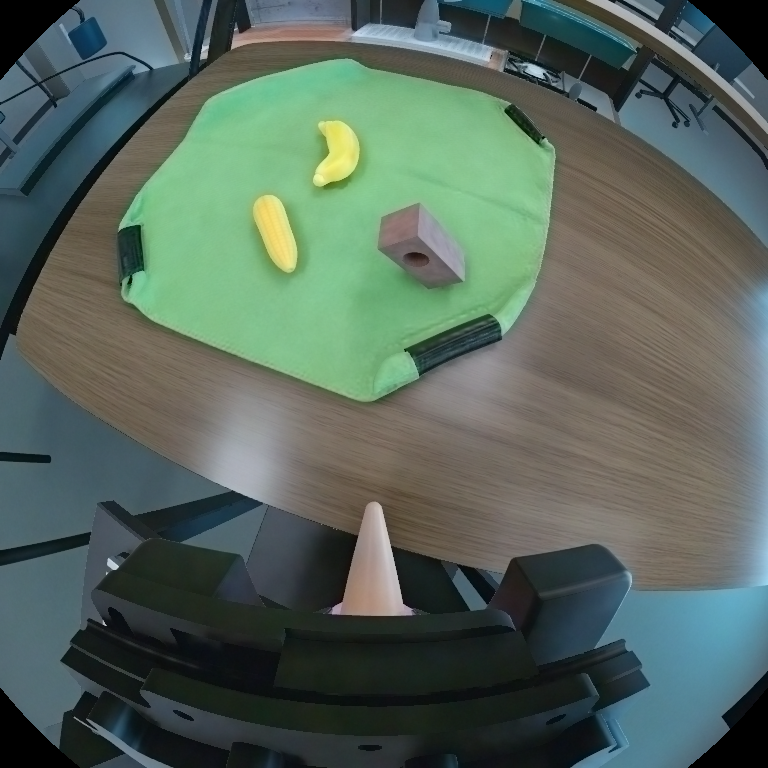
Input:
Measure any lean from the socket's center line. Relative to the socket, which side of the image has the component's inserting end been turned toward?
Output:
Left
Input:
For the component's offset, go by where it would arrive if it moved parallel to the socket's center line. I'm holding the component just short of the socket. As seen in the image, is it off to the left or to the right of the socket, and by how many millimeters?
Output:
To the left, 8.1 mm
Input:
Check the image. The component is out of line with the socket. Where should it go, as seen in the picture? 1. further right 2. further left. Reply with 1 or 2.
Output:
1
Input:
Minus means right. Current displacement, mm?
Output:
8.1 mm
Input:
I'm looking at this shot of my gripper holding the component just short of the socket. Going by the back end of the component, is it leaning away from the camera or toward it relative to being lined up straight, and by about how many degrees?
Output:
Away from the camera, 6°
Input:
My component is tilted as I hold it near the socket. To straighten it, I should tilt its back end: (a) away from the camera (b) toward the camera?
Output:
b
